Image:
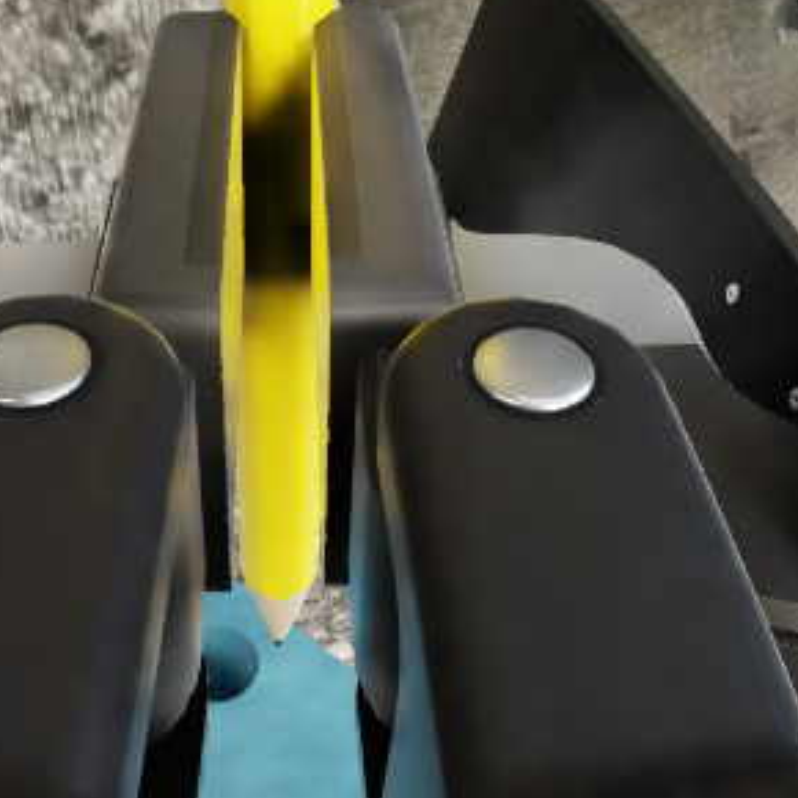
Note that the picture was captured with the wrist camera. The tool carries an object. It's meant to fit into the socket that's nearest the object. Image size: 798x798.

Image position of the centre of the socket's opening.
[210, 663]

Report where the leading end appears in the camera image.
[278, 646]

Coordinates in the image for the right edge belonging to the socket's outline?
[259, 661]

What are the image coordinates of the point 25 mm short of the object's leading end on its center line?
[279, 499]

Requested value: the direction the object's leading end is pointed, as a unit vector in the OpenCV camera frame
[0.02, 0.83, 0.55]

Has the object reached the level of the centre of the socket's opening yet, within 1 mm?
yes

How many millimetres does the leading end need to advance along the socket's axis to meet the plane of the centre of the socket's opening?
0.5 mm

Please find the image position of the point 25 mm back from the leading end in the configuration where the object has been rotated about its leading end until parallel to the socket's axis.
[277, 495]

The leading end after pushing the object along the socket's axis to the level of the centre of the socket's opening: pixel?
[278, 648]

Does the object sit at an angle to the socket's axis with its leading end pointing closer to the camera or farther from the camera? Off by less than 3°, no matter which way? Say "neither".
neither

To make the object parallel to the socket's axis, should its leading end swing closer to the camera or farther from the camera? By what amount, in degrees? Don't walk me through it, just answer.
1° closer

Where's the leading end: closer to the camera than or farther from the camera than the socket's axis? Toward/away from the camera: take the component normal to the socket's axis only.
farther

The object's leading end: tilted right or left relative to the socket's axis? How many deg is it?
1° left

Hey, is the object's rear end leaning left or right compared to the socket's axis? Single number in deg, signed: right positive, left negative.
1

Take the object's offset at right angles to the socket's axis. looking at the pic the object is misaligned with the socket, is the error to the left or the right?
to the right
